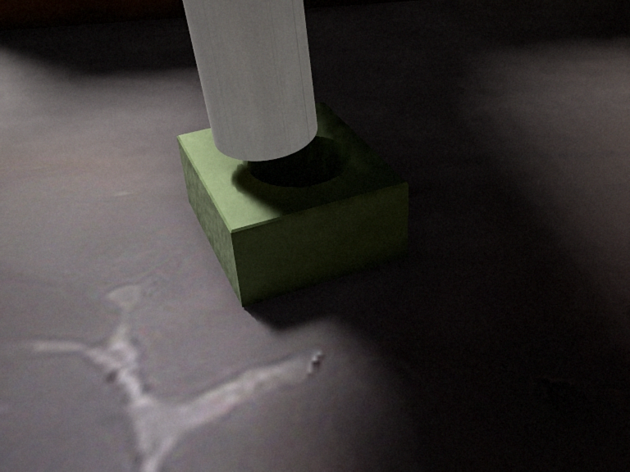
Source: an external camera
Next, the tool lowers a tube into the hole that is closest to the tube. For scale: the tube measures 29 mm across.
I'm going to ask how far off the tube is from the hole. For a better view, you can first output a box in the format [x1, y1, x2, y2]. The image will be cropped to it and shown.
[130, 0, 430, 300]
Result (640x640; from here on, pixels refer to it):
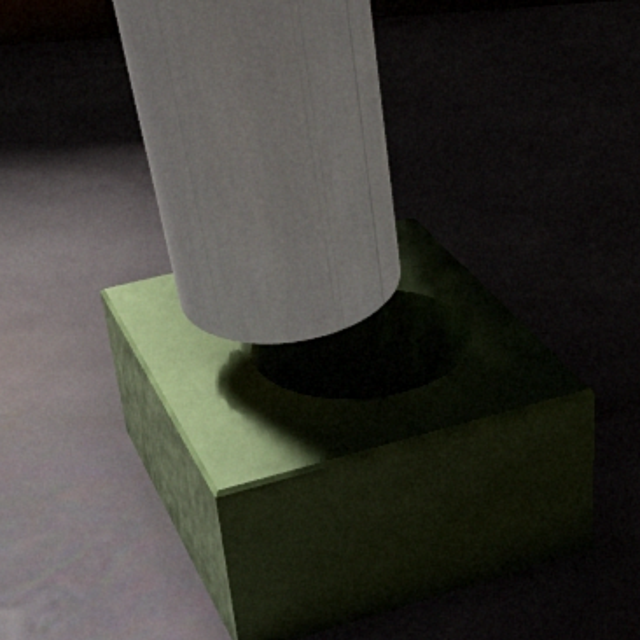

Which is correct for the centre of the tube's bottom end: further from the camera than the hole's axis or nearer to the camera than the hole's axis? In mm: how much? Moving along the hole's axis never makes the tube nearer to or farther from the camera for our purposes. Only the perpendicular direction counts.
nearer, 1.6 mm

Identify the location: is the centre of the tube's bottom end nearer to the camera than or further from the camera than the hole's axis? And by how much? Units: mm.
nearer, 1.6 mm

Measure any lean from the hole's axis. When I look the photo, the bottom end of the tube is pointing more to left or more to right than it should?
right

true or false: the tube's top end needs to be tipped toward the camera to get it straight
false

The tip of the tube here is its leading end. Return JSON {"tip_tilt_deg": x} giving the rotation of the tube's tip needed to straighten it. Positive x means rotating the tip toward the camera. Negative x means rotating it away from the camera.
{"tip_tilt_deg": 4}

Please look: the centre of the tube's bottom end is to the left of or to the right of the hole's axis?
left

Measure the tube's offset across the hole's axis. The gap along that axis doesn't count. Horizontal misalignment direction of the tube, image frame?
left

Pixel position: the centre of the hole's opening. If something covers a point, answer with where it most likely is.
[361, 340]

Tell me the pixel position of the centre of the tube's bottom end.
[289, 281]

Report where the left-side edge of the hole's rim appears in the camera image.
[250, 351]

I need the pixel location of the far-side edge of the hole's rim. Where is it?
[354, 289]

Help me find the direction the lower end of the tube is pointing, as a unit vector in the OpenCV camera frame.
[0.10, 0.77, 0.63]

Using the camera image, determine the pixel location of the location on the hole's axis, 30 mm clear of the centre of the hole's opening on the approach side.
[343, 129]

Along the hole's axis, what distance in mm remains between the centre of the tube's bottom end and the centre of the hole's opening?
10.6 mm

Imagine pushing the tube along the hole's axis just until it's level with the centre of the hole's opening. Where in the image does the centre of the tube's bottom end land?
[297, 352]

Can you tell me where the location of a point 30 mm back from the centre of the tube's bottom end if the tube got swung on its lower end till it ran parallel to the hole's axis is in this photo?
[264, 55]

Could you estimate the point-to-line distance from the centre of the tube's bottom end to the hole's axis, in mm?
8.9 mm

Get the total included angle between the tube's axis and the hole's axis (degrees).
4°
